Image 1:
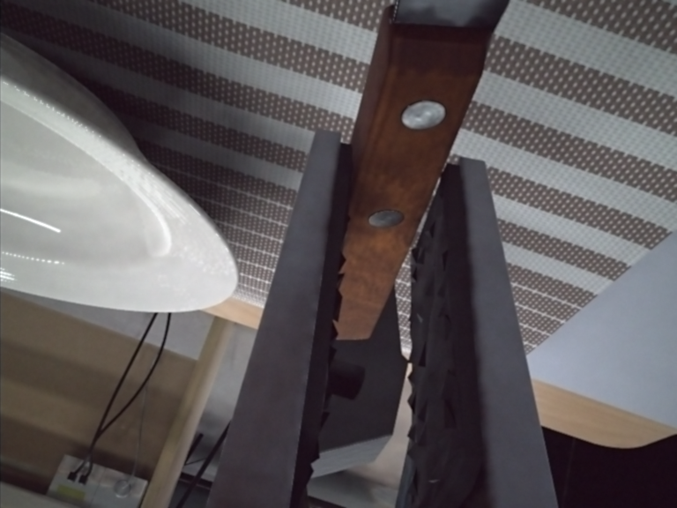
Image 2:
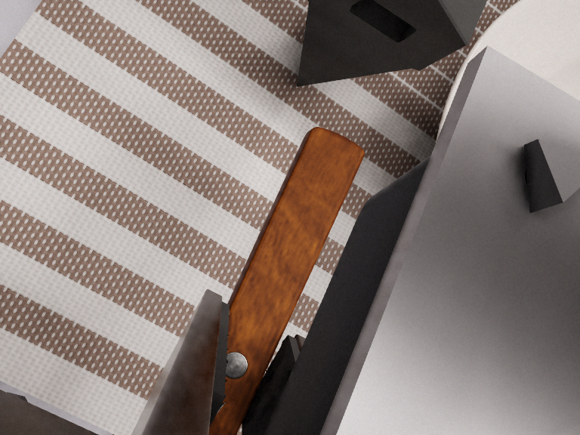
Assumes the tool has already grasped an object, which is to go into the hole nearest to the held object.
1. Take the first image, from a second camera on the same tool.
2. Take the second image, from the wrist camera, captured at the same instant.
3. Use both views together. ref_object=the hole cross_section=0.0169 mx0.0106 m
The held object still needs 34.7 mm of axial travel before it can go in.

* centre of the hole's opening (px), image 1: [335, 376]
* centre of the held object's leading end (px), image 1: [341, 322]
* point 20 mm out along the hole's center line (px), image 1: [343, 350]
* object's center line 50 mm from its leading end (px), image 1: [374, 224]
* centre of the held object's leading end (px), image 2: [336, 140]
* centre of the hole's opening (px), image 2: [382, 19]
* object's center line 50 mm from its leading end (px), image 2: [253, 321]
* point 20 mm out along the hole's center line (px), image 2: [352, 84]
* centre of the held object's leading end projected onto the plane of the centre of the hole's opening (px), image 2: [388, 26]
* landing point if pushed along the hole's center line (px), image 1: [327, 371]
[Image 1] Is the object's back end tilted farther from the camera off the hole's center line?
no
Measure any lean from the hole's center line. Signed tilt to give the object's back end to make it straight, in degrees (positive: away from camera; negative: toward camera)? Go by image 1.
+3°
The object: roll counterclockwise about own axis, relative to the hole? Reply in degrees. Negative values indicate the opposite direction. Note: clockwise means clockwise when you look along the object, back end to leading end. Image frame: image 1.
17
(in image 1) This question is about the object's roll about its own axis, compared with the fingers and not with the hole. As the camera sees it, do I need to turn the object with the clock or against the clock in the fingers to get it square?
with
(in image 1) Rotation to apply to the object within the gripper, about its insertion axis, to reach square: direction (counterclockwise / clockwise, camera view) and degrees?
clockwise, 10°
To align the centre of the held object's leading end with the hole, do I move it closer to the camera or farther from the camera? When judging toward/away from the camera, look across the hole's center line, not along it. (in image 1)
closer
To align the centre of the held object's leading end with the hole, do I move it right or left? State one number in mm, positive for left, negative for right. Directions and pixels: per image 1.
-3
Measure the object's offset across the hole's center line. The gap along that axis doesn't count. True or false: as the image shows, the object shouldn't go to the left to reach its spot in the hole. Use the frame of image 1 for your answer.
True
